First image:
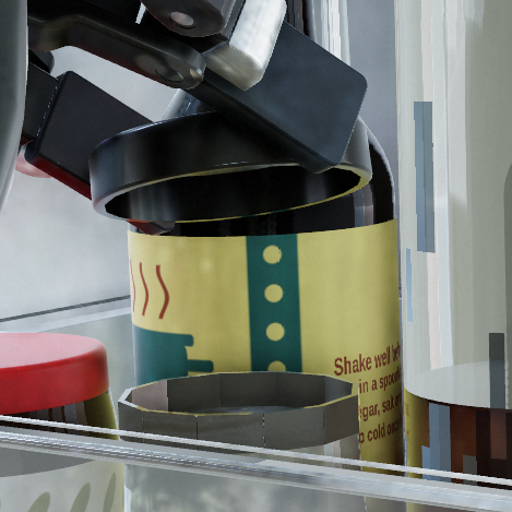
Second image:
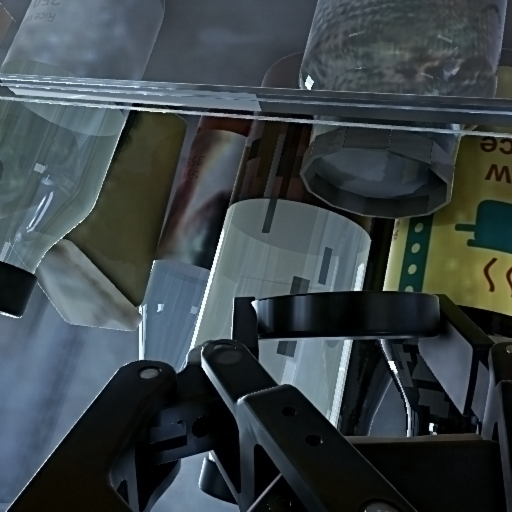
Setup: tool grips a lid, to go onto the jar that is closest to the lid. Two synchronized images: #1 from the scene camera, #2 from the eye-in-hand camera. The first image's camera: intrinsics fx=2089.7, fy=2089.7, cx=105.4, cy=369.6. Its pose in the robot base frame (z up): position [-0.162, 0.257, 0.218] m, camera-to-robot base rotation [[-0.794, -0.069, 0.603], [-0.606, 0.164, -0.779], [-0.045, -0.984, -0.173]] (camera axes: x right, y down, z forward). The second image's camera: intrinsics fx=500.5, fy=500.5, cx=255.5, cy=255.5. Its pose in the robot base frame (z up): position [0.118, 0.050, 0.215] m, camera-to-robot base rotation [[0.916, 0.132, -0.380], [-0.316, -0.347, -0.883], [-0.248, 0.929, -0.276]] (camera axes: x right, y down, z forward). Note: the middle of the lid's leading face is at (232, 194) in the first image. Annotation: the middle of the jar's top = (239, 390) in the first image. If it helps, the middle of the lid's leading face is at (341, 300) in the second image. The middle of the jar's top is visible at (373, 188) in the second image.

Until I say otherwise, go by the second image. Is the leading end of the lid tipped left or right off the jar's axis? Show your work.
Leading end at (341, 300)
10 mm back along its center line: (343, 332)
If it were straight, that would be at (335, 331)
The difference has a component of 7.9 px right
At about 3.21 px/mm, that's 7.9 / 3.21 = 2.5 mm
Its rear end leans asin(2.5 / 10) = 14° that way, so its leading end points left
Answer: left
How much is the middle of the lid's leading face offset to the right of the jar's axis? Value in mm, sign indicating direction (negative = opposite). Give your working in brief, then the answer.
Leading end at (341, 300), jar at (373, 188)
Gap along the axis ≈ 42.5 mm
Pushed straight on, it lands at (366, 183)
Its miss has a component of 7.7 px left
Scale that way ≈ 2.94 px/mm
Offset = 7.7 / 2.94 = 2.6 mm
Answer: -2.6
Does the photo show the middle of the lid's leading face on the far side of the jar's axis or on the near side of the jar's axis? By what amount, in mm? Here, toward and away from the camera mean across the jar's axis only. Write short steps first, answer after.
The second image: leading end at (341, 300), jar at (373, 188)
The first image: leading end at (232, 194), jar at (239, 390)
Let g be the gap along the axis, d the offset away from the second image's camera, and s the offset to the right in the second image
s ≈ -2.6 mm
In the second image it looks 36.9 mm out along the axis: 0.9 g + 0.44 d = 36.9
In the first image it looks -0.1 mm across the axis (right is positive): 0.72 d - 0.7 s = -0.1
Solving: g = 42.3 mm, d = -2.7 mm
Answer: 2.7 mm to the near side
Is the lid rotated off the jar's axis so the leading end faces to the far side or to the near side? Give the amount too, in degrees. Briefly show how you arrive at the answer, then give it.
If it were straight, the lid would be seen about 77° from end-on
It's seen about 85° from end-on
Its rear end leans 85 - 77 = 8° to the far side, so its leading end points to the near side
Answer: 8° to the near side
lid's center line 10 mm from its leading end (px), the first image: (227, 148)
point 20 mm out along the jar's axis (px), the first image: (236, 298)
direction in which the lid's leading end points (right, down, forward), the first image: [0.10, 0.99, -0.11]
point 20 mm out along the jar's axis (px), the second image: (362, 240)
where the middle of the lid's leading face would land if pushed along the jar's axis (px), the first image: (239, 394)
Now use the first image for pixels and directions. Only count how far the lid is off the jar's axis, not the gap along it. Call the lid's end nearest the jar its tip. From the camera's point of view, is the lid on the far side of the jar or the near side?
The near side
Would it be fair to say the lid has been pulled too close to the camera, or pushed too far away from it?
pulled
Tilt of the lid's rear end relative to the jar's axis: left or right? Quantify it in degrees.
4° left
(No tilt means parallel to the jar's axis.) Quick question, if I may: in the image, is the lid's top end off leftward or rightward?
It is off 4° leftward.
